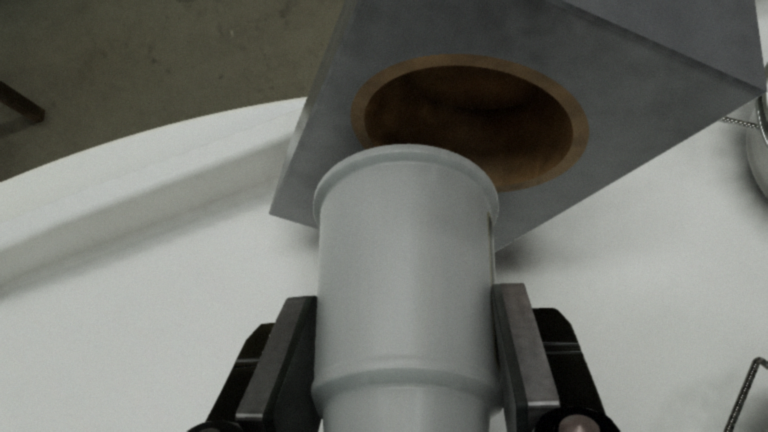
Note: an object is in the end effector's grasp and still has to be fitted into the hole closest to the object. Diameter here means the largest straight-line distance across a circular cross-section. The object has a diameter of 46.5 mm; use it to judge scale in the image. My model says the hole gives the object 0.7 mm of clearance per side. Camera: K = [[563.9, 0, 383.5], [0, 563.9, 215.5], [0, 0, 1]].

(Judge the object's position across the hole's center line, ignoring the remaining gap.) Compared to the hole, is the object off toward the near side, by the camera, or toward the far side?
Toward the far side, 18.5 mm.

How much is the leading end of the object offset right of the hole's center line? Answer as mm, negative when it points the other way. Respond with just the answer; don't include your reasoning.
-11.5

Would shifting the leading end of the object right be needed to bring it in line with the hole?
Yes

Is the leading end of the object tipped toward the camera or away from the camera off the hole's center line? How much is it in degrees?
Away, 13°

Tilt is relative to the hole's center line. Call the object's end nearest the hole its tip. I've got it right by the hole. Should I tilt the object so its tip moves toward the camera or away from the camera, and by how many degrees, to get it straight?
Tip toward the camera, 13°

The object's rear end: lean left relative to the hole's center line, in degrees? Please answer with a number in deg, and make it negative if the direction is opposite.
-9
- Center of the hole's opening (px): (465, 135)
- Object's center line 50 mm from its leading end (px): (405, 402)
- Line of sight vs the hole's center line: 56°
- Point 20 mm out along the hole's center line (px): (454, 211)
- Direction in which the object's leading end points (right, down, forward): [0.02, -0.79, 0.62]
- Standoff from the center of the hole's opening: 11.9 mm
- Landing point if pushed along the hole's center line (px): (412, 168)
